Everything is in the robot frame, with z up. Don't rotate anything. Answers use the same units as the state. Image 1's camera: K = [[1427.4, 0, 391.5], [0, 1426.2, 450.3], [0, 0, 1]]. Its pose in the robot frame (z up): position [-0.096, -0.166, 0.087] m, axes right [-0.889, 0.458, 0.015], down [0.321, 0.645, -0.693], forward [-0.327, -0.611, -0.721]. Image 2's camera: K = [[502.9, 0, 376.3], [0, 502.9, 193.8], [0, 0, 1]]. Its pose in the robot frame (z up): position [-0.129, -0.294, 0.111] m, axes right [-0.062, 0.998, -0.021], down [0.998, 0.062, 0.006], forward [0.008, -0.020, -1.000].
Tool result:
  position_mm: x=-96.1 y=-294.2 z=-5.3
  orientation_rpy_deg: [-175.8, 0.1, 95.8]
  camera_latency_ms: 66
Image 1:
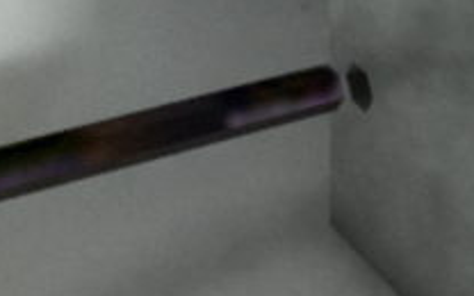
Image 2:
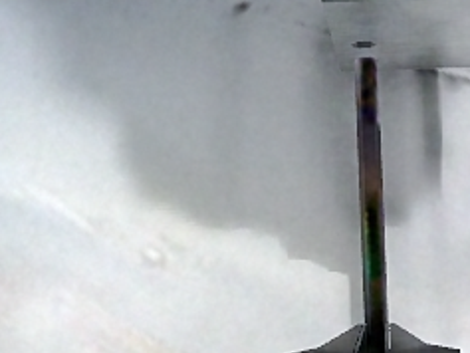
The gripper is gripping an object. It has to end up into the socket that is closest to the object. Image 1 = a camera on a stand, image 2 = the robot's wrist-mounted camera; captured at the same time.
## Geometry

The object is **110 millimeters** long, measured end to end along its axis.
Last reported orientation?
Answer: [-175.8, 0.1, 95.8]
